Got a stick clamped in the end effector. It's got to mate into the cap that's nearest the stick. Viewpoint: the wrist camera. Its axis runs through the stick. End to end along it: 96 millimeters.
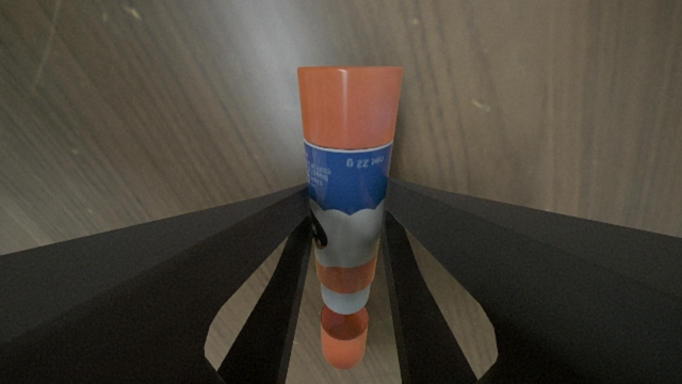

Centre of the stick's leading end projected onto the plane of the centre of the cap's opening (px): (344,321)
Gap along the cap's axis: 23 mm
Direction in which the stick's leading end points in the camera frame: [0.00, 0.85, 0.53]
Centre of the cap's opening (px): (344,315)
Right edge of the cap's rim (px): (366,316)
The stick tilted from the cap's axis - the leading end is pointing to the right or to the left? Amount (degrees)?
0°
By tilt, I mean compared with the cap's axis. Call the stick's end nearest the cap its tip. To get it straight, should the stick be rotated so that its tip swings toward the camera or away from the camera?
Toward the camera
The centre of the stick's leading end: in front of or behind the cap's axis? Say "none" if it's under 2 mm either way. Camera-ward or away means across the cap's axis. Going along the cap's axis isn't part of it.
In front
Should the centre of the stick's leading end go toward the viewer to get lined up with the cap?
No
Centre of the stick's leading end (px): (345,289)
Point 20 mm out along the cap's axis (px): (345,288)
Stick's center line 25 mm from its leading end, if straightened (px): (346,248)
